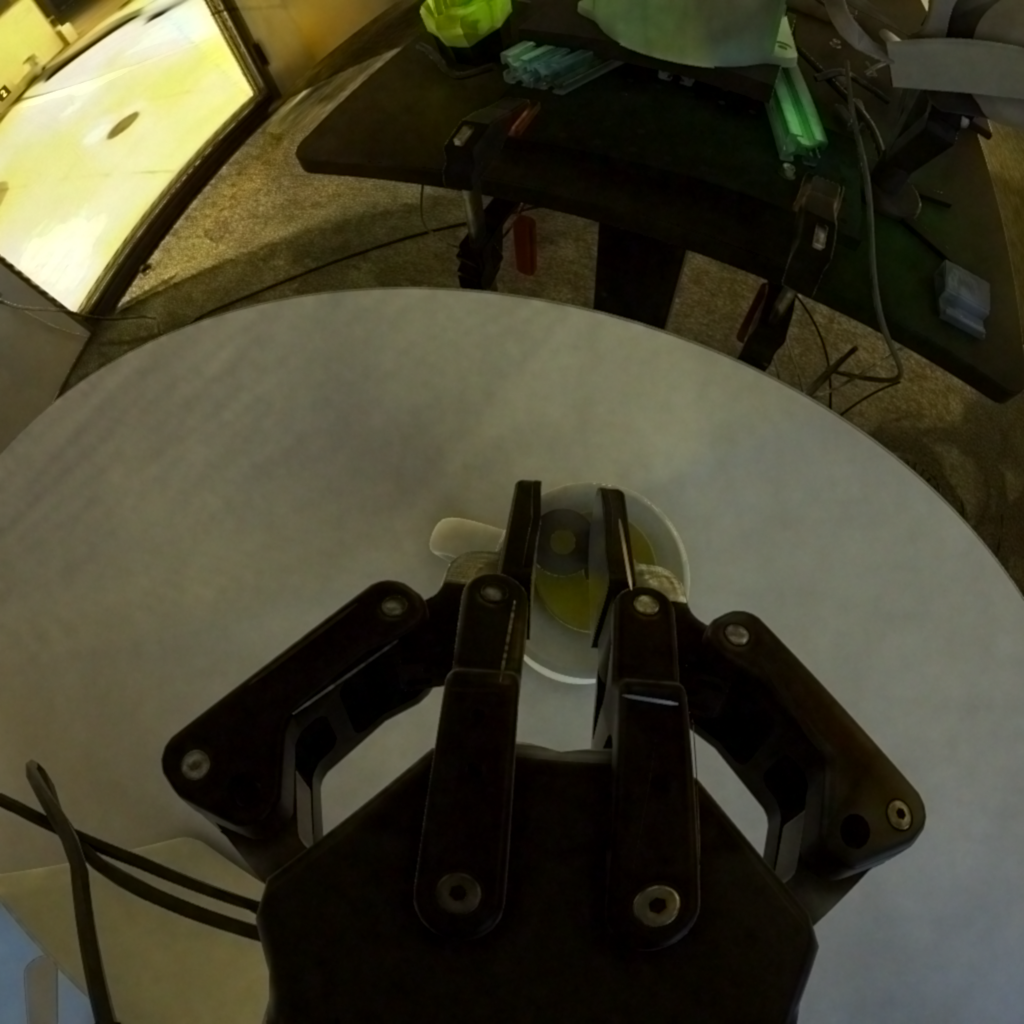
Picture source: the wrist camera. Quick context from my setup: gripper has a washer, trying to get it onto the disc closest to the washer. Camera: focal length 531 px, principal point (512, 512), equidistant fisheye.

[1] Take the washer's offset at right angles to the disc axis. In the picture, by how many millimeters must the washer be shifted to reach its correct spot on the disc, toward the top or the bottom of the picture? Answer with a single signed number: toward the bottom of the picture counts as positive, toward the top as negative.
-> +6.8 mm

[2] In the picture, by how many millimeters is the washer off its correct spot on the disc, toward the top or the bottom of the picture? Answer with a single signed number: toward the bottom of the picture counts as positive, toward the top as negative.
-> -6.8 mm

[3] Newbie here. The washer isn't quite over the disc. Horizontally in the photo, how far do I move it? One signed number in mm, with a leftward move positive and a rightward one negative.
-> -9.8 mm

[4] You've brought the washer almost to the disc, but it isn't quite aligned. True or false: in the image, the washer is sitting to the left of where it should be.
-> True
